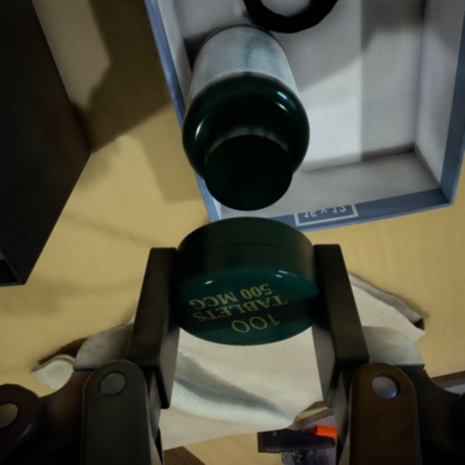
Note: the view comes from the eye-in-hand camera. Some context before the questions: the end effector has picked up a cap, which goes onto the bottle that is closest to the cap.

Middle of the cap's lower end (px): [244, 260]
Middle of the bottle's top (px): [248, 175]
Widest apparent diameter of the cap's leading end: 140 px
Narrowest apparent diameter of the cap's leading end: 80 px
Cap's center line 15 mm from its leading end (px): [246, 307]
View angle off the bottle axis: 32°
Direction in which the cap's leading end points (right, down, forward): [-0.01, -0.78, 0.62]
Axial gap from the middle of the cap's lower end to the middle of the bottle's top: 39.0 mm
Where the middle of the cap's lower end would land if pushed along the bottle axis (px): [241, 185]
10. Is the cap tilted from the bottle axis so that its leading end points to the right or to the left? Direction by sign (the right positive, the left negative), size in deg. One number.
+1
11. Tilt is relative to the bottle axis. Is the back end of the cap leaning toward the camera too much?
No
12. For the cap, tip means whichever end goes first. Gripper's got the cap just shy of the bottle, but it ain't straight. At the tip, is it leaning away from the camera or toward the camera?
Toward
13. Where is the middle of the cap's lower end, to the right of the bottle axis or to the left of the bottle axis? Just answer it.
Left
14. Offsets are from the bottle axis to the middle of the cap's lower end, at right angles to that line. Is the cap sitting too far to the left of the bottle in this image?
Yes
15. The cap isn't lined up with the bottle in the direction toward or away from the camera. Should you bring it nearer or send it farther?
Nearer
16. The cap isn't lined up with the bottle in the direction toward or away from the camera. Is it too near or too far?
Too far
